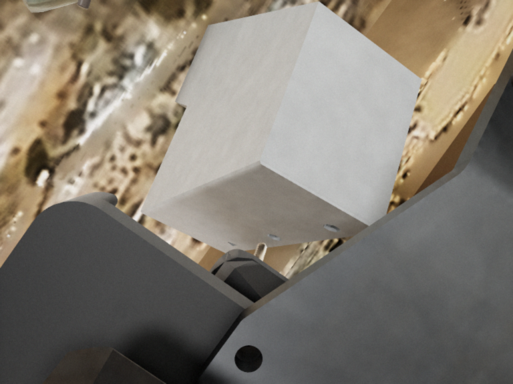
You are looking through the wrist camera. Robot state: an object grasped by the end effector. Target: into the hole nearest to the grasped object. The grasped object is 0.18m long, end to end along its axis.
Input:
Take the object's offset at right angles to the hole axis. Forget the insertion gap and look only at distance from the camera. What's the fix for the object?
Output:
Move it toward the camera.
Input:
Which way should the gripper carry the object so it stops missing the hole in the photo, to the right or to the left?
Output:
It should carry it to the right.
